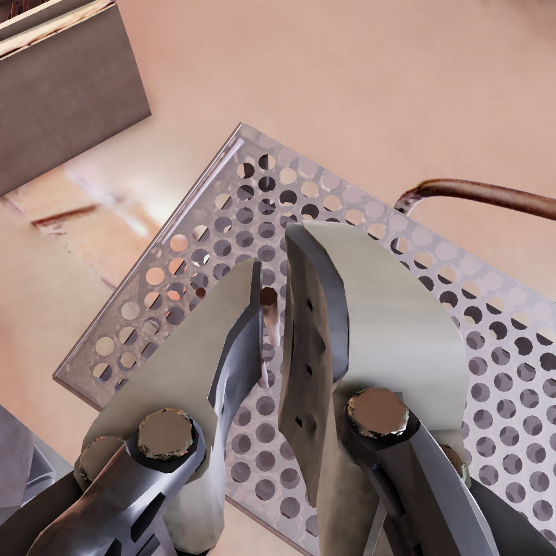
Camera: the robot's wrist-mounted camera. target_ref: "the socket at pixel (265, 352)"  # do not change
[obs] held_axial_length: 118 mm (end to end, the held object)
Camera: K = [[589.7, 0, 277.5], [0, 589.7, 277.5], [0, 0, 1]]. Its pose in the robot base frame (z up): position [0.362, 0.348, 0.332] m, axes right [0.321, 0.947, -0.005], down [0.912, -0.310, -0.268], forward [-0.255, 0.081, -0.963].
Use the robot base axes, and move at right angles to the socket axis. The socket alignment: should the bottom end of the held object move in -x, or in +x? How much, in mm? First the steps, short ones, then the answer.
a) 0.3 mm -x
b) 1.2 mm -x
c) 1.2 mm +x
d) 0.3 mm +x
Move right ≈ -4.3 mm, along [0.32, 0.95, 0.00]
Move down in the image ≈ 0.2 mm, along [0.95, -0.32, 0.00]
x: -4.3 × 0.32 + 0.2 × 0.95 = -1.2 mm
So: b
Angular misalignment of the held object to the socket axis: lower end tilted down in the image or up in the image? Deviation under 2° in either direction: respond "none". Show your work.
Lower end at (275, 342)
50 mm back along its center line: (273, 330)
If it were straight, that would be at (274, 315)
The difference has a component of 14.6 px down in the image
At about 3.29 px/mm, that's 14.6 / 3.29 = 4.4 mm
Its tail end leans asin(4.4 / 50) = 5° that way, so its lower end points up in the image
So: up
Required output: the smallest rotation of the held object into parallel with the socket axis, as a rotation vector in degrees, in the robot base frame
[-2, -5, 0]
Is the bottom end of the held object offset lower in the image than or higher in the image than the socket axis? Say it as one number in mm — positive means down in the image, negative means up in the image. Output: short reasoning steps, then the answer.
Lower end at (275, 342), socket at (265, 352)
Gap along the axis ≈ 24.3 mm
Pushed straight in, it lands at (276, 352)
Its miss has a component of 0.5 px up in the image
Scale that way ≈ 2.37 px/mm
Offset = 0.5 / 2.37 = 0.2 mm
So: -0.2
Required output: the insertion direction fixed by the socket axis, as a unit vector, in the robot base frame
[0.00, 0.00, -1.00]
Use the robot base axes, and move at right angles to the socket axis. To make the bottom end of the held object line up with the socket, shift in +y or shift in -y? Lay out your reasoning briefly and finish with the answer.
Move right ≈ -4.3 mm, along [0.32, 0.95, 0.00]
Move down in the image ≈ 0.2 mm, along [0.95, -0.32, 0.00]
y: -4.3 × 0.95 + 0.2 × -0.32 = -4.1 mm
So: -y
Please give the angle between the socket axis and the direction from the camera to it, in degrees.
8
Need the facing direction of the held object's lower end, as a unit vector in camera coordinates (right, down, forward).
[0.01, 0.18, 0.98]
